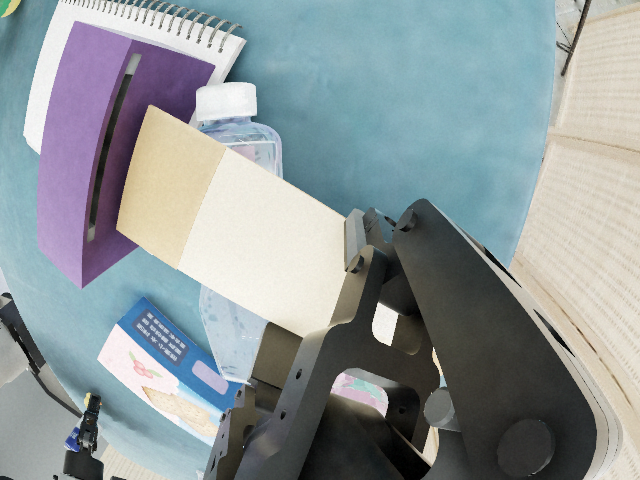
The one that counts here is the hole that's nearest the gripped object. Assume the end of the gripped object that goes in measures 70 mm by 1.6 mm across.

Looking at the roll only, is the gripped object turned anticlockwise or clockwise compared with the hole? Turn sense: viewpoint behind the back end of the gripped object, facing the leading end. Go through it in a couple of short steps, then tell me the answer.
Across its leading end, its midline runs from (115, 227) to (149, 104)
Matched to the hole, that would run from (113, 229) to (152, 104)
So it's rolled about 3° anticlockwise
=> anticlockwise

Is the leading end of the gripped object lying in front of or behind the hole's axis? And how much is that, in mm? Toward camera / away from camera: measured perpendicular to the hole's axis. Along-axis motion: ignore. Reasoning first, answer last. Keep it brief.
Leading end at (127, 172), hole at (103, 158)
Gap along the axis ≈ 3.2 mm
Pushed straight in, it lands at (123, 169)
Its miss has a component of 23.1 px away from the viewer
Scale that way ≈ 1.23 px/mm
Offset = 23.1 / 1.23 = 18.8 mm
=> 18.8 mm behind

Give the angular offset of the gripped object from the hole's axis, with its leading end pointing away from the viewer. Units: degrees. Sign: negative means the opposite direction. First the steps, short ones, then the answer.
Leading end at (127, 172)
50 mm back along its center line: (210, 226)
If it were straight, that would be at (209, 225)
The difference has a component of 2.2 px away from the viewer
At about 0.54 px/mm, that's 2.2 / 0.54 = 4.1 mm
Its back end leans asin(4.1 / 50) = 5° that way, so its leading end points toward the viewer
=> -5
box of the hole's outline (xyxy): [88, 73, 132, 229]
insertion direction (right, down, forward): [-0.85, -0.51, -0.12]
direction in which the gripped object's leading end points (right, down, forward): [-0.84, -0.51, -0.20]
